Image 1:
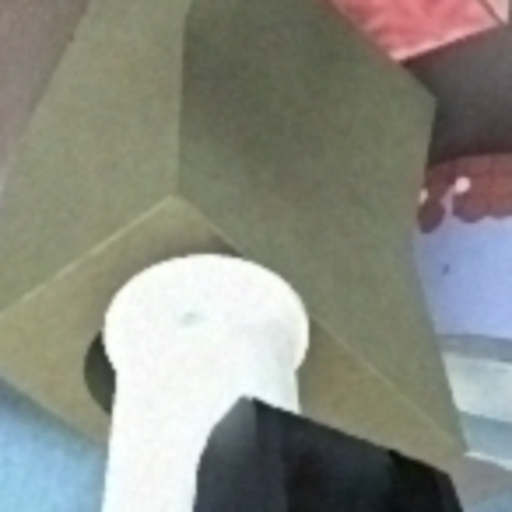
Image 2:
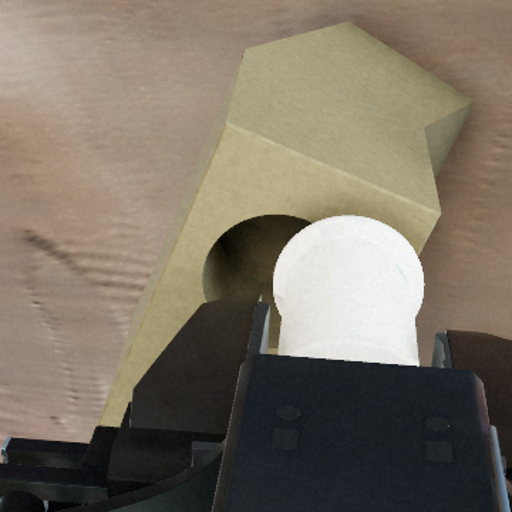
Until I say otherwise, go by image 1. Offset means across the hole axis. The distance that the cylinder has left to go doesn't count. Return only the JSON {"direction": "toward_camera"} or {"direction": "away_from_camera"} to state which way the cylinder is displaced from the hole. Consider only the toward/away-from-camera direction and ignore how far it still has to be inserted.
{"direction": "toward_camera"}

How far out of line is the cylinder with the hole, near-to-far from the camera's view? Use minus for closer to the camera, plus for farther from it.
-14.2 mm

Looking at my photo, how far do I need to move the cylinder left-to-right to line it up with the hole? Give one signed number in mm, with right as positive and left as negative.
-4.0 mm

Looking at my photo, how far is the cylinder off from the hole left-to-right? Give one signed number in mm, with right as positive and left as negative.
+4.0 mm

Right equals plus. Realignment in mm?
-4.0 mm
